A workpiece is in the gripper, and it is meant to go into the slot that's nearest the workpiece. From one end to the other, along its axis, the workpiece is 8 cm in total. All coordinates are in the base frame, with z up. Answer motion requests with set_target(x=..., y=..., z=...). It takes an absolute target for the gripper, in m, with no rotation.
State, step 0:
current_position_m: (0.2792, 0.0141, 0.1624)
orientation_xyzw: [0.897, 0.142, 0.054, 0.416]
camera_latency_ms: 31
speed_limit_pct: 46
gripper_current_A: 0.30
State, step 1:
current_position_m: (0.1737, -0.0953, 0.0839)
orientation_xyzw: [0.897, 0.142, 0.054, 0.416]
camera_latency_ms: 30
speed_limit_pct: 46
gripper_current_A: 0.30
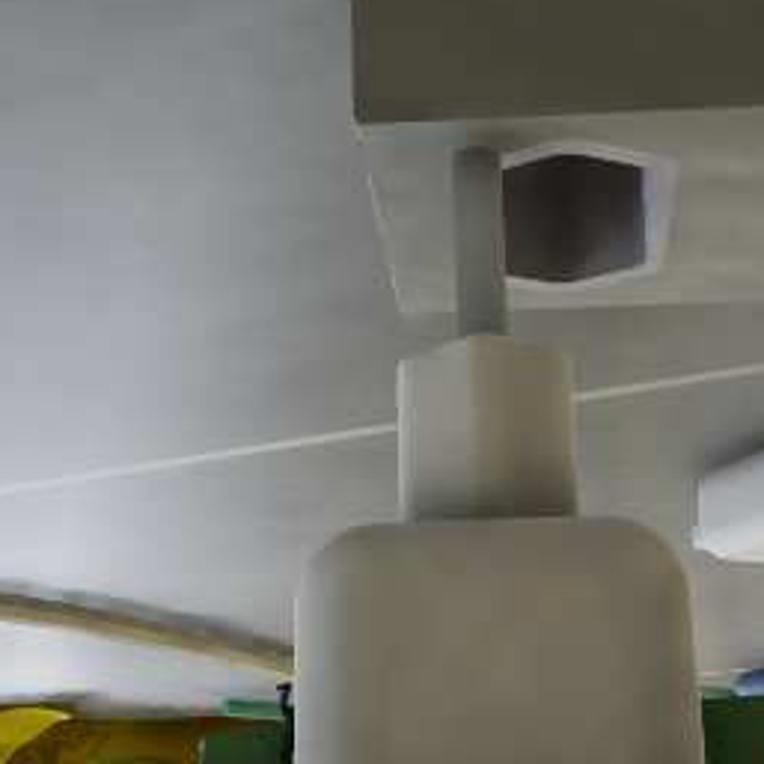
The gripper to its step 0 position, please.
set_target(x=0.2792, y=0.0141, z=0.1624)

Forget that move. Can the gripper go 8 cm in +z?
set_target(x=0.1737, y=-0.0953, z=0.1639)
